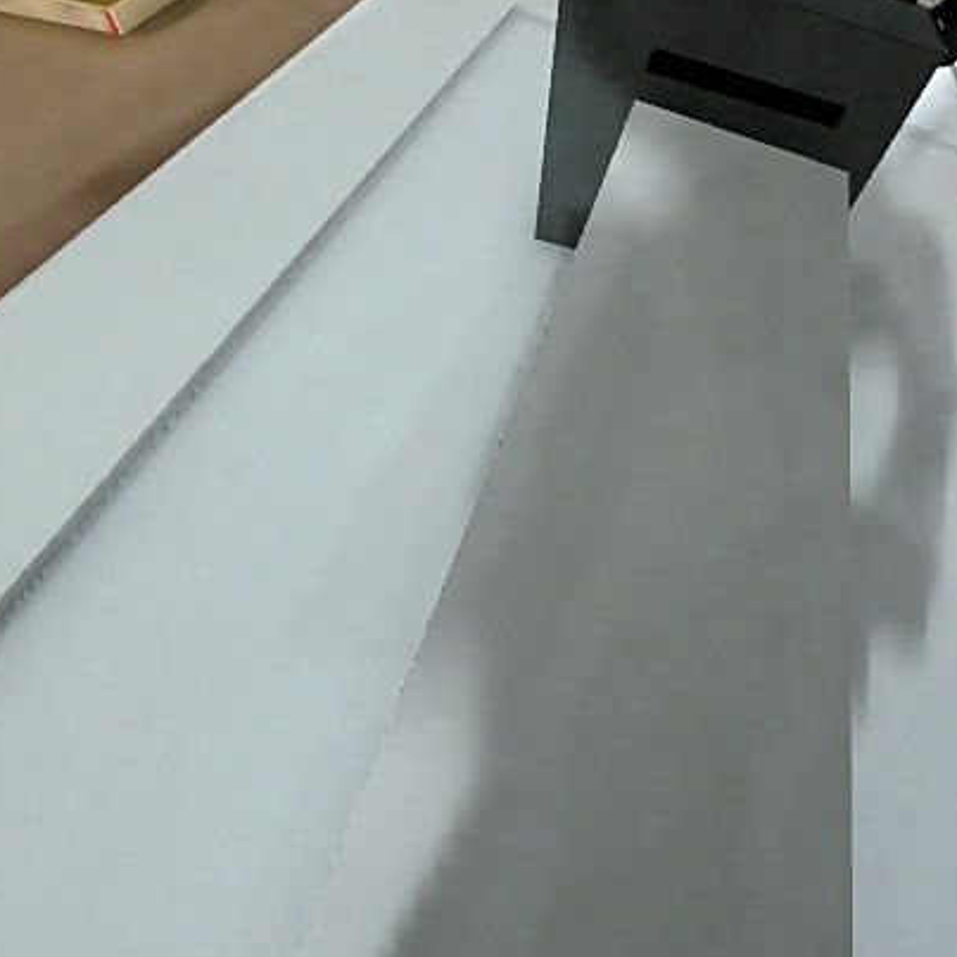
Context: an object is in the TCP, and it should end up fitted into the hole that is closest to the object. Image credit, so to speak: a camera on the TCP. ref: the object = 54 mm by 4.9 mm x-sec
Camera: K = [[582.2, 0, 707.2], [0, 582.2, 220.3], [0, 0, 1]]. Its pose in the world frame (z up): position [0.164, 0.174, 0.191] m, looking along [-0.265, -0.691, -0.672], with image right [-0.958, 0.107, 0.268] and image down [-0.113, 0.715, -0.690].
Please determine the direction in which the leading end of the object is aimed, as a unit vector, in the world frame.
[-0.24, -0.96, 0.11]
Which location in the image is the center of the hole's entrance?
(746, 89)
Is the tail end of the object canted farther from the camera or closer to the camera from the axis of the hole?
farther
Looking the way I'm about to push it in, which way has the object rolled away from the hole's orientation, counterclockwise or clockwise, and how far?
Clockwise, 2°.
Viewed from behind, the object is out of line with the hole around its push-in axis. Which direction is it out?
Clockwise
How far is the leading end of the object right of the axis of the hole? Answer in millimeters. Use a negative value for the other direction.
0
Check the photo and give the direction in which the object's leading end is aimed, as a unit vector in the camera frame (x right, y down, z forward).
[0.16, -0.74, 0.66]
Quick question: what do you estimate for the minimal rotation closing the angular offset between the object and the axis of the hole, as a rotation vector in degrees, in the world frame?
[6, -1, 2]
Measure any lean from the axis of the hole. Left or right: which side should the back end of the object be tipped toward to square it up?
Right
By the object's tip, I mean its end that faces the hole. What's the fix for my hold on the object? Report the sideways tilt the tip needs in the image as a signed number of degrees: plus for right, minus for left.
-3°
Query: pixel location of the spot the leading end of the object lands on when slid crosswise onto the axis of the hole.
(740, 148)
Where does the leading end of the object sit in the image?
(741, 143)
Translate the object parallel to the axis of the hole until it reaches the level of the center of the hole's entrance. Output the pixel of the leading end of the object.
(747, 84)
